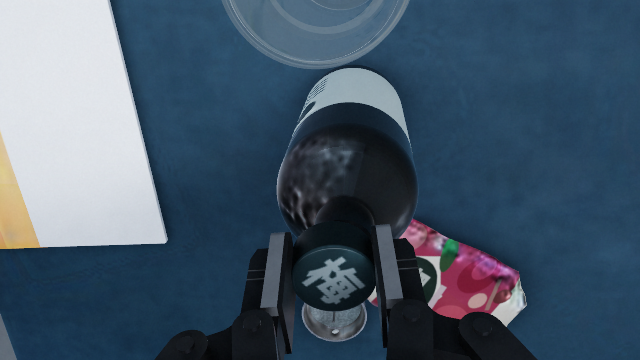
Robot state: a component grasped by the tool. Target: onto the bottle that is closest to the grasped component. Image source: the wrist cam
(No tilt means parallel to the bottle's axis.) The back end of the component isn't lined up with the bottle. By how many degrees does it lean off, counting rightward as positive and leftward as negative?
+5°

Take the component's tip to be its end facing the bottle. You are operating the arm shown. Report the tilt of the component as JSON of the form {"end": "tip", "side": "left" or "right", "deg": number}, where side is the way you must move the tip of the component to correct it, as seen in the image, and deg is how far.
{"end": "tip", "side": "right", "deg": 5}

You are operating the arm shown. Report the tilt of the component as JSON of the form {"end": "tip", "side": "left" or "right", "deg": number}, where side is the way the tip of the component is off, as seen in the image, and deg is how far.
{"end": "tip", "side": "left", "deg": 5}

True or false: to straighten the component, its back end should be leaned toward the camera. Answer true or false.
true

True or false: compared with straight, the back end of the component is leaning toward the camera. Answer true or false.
false

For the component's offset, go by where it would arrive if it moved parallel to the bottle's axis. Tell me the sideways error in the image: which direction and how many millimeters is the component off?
Left, 3 mm

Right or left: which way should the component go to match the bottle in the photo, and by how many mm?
Right, 3 mm
